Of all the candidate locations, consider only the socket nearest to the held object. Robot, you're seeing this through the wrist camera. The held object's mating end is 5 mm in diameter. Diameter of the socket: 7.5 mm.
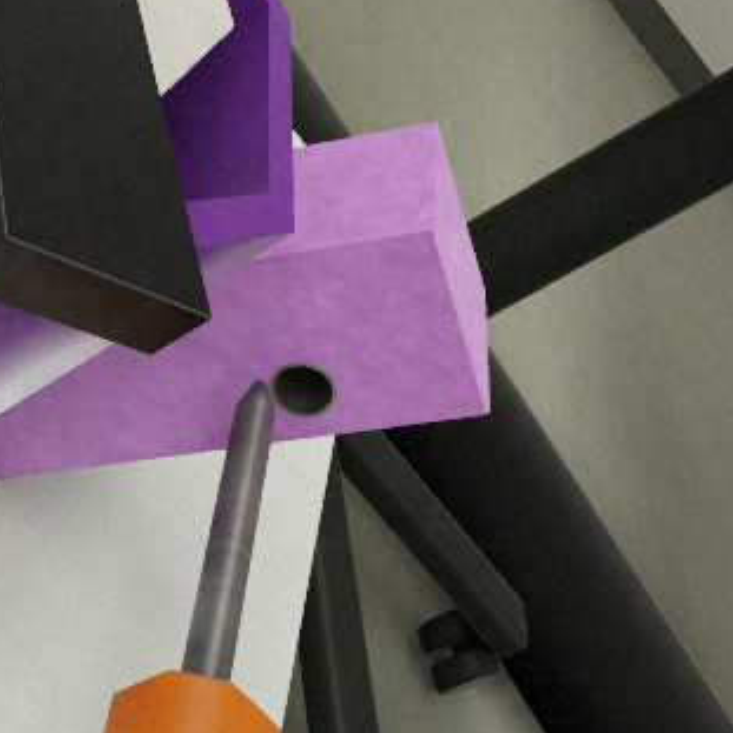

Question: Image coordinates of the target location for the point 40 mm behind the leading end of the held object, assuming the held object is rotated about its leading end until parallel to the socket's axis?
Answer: (207,657)
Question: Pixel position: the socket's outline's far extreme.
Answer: (298,413)
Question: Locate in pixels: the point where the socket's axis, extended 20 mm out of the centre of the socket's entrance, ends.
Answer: (285,509)
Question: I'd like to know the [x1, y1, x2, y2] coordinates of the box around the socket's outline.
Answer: [273, 365, 332, 414]
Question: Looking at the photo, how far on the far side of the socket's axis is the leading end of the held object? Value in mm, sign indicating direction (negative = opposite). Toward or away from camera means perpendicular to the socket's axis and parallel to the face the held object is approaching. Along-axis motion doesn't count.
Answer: -1.7
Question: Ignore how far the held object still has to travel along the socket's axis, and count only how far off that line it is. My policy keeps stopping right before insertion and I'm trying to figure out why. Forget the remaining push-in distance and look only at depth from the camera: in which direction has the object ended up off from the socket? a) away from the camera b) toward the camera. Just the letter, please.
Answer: b
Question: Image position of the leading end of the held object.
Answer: (260,384)
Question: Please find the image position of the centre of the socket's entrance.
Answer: (303,390)
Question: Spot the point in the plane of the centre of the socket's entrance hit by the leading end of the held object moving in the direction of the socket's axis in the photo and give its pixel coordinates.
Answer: (263,370)
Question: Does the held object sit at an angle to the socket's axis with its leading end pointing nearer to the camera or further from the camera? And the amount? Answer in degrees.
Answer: Nearer, 3.7°
